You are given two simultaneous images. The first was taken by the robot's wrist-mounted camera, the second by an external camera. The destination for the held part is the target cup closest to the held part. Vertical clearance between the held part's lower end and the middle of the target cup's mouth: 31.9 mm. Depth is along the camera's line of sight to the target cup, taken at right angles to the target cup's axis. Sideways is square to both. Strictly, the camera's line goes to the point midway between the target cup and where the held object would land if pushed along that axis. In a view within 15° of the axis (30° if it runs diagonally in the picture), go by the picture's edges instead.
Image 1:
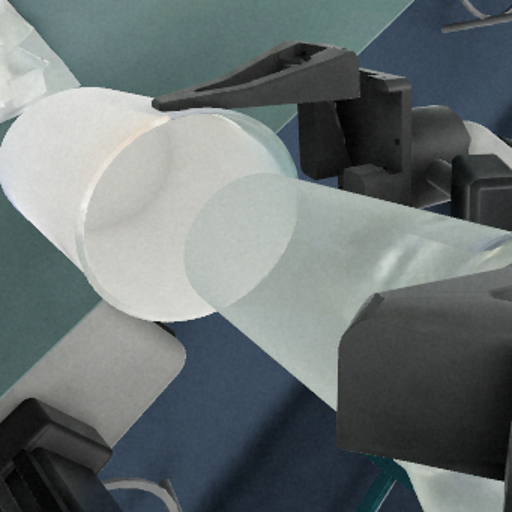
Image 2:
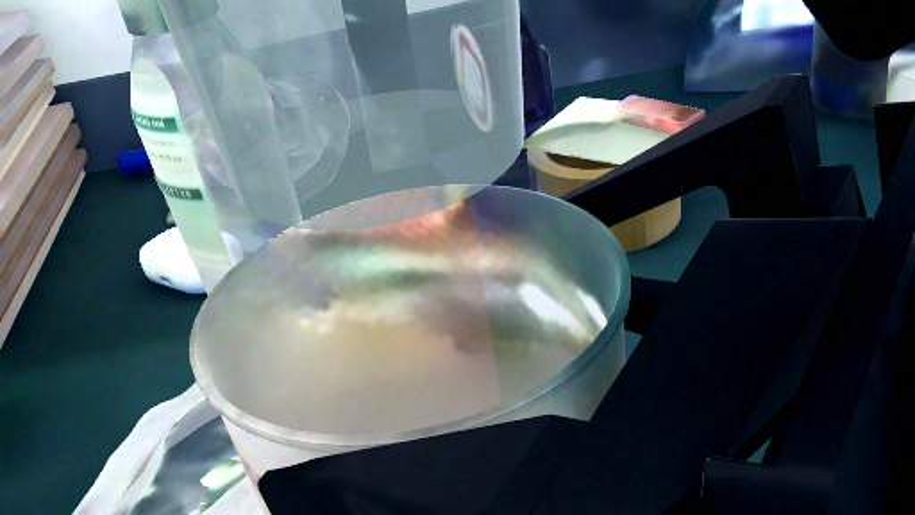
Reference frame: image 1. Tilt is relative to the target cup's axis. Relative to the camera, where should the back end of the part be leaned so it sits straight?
Toward the camera

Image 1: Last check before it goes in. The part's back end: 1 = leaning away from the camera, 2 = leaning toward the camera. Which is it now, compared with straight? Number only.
1

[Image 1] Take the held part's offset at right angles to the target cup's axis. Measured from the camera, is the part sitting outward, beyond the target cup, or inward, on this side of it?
Outward

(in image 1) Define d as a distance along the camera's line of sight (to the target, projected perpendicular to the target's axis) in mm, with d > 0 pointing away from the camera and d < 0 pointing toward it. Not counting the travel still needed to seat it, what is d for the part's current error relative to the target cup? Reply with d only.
3.5
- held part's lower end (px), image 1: (254, 240)
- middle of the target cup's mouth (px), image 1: (205, 215)
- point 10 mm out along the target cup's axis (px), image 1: (217, 221)
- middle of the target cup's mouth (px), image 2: (408, 288)
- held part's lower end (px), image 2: (378, 151)
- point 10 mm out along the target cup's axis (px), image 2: (398, 246)
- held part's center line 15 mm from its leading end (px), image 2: (361, 72)
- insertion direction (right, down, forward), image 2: [0.16, 0.84, 0.52]
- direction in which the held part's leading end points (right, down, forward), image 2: [0.15, 0.82, 0.55]
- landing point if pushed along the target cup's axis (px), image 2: (412, 297)
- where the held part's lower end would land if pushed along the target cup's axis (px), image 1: (212, 218)
